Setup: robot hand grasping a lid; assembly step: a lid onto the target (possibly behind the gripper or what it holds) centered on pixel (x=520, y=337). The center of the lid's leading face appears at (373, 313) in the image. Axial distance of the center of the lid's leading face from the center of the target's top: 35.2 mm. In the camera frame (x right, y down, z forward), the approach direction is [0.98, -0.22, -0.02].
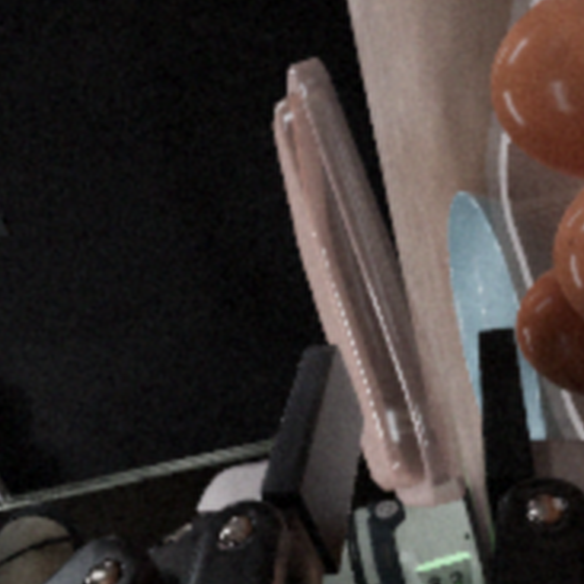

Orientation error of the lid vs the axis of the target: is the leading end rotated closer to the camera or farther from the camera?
farther
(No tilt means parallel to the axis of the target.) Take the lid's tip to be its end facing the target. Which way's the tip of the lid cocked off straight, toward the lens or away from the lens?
Away
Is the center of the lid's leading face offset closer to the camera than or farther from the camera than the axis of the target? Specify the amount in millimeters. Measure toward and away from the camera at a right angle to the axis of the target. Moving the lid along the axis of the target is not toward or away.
Unclear from this view: somewhere between 4.0 mm farther and 18.0 mm farther. I'd look again from closer, or from another side.
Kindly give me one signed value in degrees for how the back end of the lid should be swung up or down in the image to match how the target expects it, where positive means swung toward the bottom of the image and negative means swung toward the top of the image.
-4.3°
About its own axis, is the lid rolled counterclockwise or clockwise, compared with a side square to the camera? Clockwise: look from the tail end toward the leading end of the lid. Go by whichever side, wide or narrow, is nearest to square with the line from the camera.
counterclockwise
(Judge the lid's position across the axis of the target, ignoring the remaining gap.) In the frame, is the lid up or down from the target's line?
It's up from the line in the frame.
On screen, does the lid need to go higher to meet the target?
No
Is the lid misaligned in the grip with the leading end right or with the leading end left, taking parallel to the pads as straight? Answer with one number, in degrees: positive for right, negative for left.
+68.3
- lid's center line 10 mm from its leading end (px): (338, 323)
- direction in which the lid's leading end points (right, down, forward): [0.95, -0.29, 0.11]
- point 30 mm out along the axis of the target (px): (405, 363)
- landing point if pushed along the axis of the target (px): (500, 284)
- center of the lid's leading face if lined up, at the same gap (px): (386, 367)
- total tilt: 8.7 degrees
